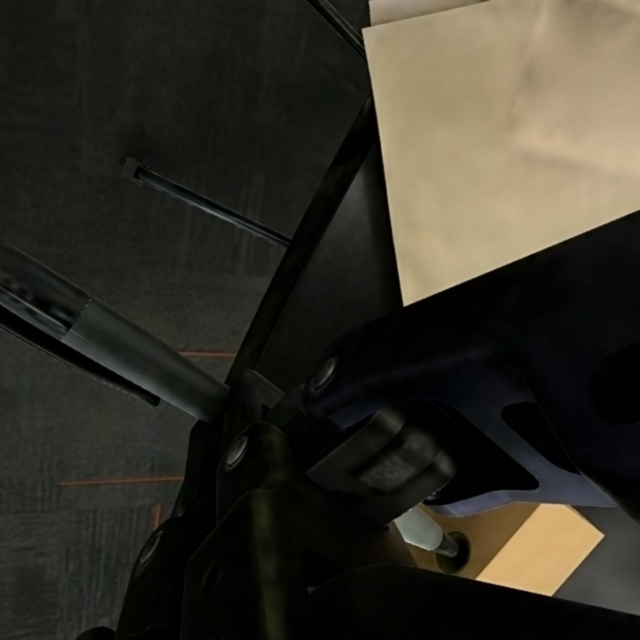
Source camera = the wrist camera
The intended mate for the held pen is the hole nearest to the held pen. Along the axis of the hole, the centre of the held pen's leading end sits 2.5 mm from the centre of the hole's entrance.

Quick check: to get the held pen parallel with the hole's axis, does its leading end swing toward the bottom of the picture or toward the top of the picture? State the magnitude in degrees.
2° up

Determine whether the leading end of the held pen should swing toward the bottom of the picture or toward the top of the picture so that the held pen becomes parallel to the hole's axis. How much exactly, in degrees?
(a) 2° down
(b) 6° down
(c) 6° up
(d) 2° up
d

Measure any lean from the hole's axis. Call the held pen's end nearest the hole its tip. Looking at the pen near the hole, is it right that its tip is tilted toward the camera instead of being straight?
Yes

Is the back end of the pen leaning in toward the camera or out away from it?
away

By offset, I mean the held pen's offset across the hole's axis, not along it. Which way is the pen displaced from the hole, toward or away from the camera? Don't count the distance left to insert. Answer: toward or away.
toward

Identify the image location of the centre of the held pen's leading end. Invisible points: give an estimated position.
(453, 549)

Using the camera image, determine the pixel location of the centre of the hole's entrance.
(453, 552)

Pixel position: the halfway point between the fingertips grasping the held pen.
(254, 420)

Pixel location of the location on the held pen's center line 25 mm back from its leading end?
(390, 511)

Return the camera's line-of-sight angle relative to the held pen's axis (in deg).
44

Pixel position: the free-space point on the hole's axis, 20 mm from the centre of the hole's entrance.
(407, 527)

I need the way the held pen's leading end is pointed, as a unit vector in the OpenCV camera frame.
[0.73, 0.56, 0.39]

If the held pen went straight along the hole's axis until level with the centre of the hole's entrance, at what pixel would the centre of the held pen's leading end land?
(458, 552)

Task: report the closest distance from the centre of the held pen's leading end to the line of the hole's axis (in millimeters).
2
